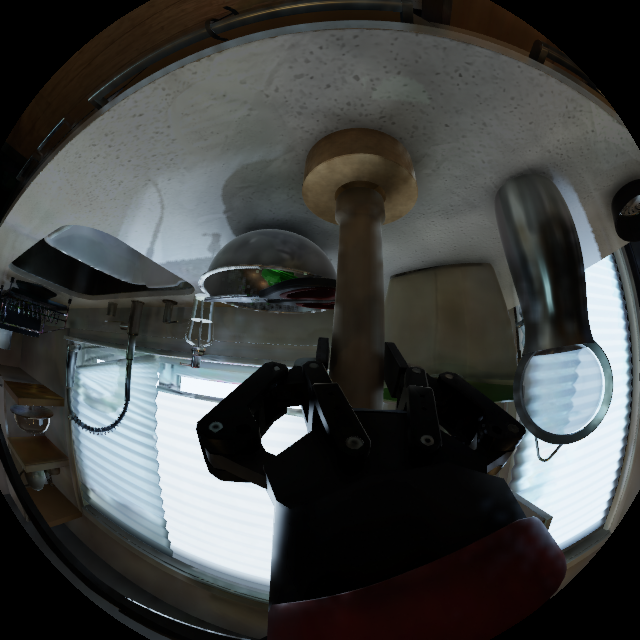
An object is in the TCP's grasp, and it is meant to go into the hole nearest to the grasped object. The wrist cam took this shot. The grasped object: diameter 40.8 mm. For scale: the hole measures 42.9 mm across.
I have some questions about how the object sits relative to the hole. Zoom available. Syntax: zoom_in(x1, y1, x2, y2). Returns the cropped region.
zoom_in(230, 120, 490, 380)
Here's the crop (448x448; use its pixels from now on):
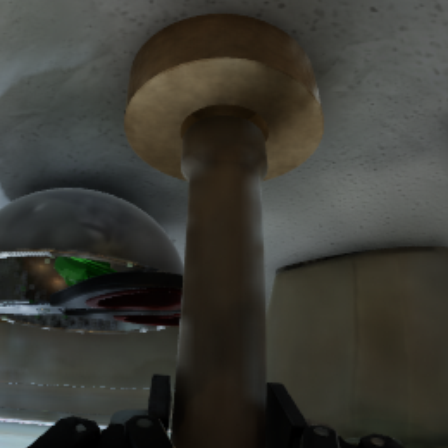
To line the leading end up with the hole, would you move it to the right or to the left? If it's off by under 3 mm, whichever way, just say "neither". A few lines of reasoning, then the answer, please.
Leading end at x=223, y=140, hole at x=224, y=133
Gap along the axis ≈ 2.0 mm
Pushed straight in, it lands at x=223, y=136
Its miss has a component of 0.9 px to the left
Scale that way ≈ 2.05 px/mm
Offset = 0.9 / 2.05 = 0.4 mm
Answer: neither
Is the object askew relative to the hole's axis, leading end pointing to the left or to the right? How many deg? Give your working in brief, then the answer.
Leading end at x=223, y=140
50 mm back along its center line: x=224, y=227
If it were straight, that would be at x=226, y=228
The difference has a component of 1.6 px to the left
At about 2.29 px/mm, that's 1.6 / 2.29 = 0.7 mm
Its tail end leans asin(0.7 / 50) = 1° that way, so its leading end points to the right
Answer: 1 degree right
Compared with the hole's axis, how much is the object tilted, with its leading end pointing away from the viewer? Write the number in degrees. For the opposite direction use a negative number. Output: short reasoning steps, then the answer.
Leading end at x=223, y=140
50 mm back along its center line: x=224, y=227
If it were straight, that would be at x=226, y=228
The difference has a component of 0.8 px toward the viewer
At about 1.06 px/mm, that's 0.8 / 1.06 = 0.8 mm
Its tail end leans asin(0.8 / 50) = 1° that way, so its leading end points away from the viewer
Answer: +1
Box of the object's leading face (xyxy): [183, 113, 264, 163]
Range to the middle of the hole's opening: 21.7 cm
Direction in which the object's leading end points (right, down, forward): [0.07, -0.97, 0.22]
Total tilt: 1 degree
